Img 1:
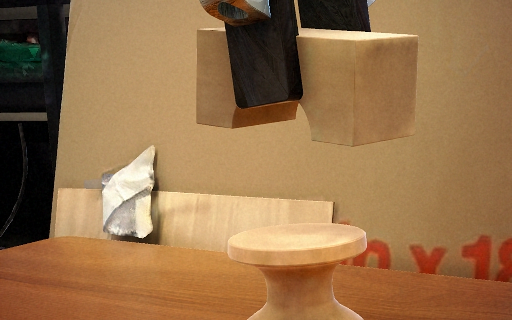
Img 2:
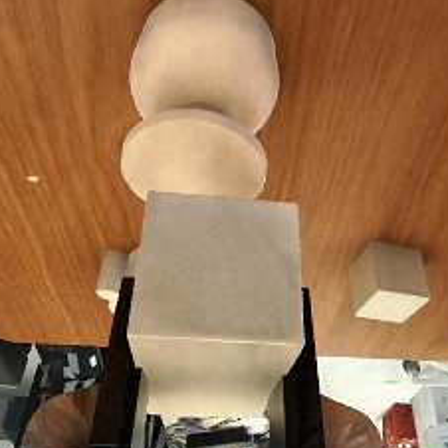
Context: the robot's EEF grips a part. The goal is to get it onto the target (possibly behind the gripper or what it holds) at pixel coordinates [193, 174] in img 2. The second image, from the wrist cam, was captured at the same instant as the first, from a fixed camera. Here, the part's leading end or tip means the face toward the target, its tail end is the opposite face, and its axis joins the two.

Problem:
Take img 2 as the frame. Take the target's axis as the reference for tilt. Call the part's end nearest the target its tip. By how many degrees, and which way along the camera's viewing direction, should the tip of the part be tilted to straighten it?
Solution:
5° away from the camera

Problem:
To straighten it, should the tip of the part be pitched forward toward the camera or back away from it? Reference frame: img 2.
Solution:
The tip should be pitched back away from the camera.

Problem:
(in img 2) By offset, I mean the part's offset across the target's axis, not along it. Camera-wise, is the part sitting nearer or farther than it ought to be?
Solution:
nearer

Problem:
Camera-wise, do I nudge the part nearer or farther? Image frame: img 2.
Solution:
farther

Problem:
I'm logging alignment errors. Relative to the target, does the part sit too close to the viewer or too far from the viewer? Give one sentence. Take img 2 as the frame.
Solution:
It sits too close to the viewer.

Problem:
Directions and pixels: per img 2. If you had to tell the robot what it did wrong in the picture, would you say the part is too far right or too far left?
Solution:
I'd say it's too far right.
